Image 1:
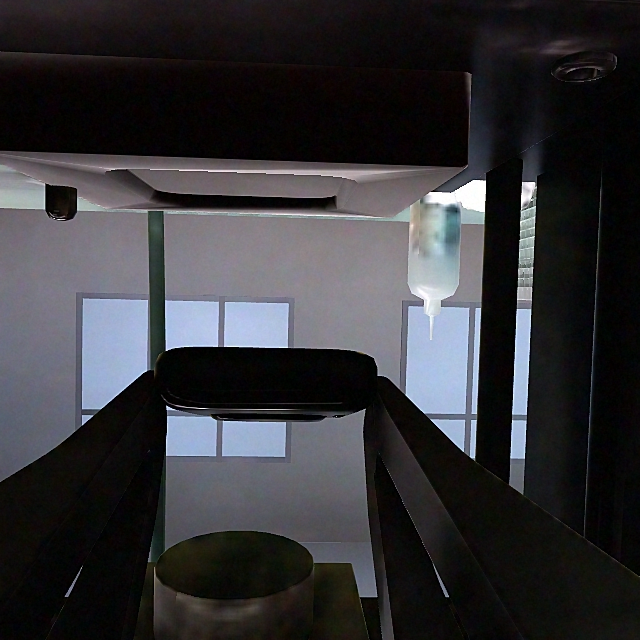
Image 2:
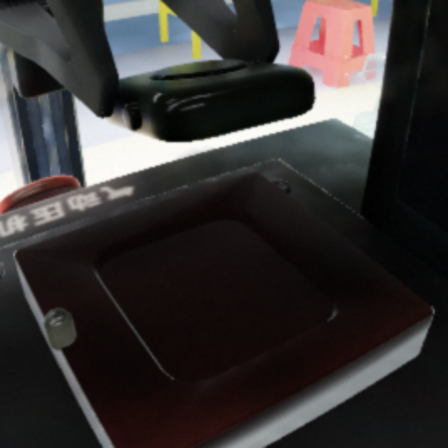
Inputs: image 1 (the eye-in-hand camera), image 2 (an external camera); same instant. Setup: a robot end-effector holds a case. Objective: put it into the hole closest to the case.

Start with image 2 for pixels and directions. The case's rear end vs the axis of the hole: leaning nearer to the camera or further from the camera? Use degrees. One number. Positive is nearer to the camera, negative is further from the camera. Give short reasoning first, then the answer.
If it were straight, the case would be seen about 66° from end-on
It's seen about 78° from end-on
Its rear end leans 78 - 66 = 12° further from the camera, so its leading end points nearer to the camera
So: -12

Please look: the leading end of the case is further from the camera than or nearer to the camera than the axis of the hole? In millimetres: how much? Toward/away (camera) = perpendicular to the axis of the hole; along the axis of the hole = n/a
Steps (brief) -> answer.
Image 2: leading end at (205, 114), hole at (212, 278)
Image 1: leading end at (269, 361), hole at (240, 193)
Let g be the gap along the axis, d the offset away from image 2's camera, and s the offset to the right in image 2
s ≈ -1.4 mm
In image 2 it looks 37.7 mm out along the axis: 0.76 g + 0.65 d = 37.7
In image 1 it looks 32.2 mm out along the axis: 0.99 g - 0.13 d + 0.06 s = 32.2
Solving: g = 34.9 mm, d = 17.2 mm
So: 17.2 mm further

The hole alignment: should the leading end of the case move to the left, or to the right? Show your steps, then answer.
Leading end at (205, 114), hole at (212, 278)
Gap along the axis ≈ 34.9 mm
Pushed straight in, it lands at (206, 236)
Its miss has a component of 5.7 px to the left
Scale that way ≈ 3.96 px/mm
Offset = 5.7 / 3.96 = 1.4 mm
So: right
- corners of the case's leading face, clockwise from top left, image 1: (146, 343), (383, 348), (354, 374), (189, 371)
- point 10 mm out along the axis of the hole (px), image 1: (239, 239)
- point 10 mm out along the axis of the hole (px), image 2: (212, 245)
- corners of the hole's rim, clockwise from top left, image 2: (81, 254), (235, 201), (357, 305), (177, 393)
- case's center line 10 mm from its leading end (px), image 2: (199, 72)
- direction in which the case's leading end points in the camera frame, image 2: [0.12, 0.87, 0.48]
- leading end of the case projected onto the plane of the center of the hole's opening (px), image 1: (273, 183)

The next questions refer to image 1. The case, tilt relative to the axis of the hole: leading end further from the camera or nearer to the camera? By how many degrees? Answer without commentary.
13° further
